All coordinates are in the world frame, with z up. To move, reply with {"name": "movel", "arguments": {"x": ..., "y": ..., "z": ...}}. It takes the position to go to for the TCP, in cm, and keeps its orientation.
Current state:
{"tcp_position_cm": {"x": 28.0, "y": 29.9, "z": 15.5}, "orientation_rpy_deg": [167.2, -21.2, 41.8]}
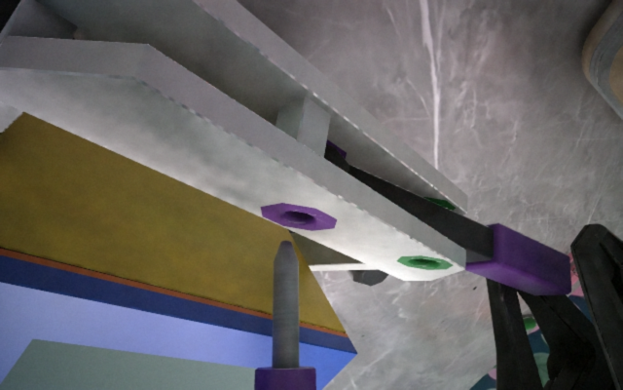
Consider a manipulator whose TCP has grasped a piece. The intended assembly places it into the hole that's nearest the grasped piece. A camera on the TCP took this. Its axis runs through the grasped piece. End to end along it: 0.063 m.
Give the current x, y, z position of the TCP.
{"x": 28.0, "y": 29.9, "z": 15.5}
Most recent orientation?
[167.2, -21.2, 41.8]
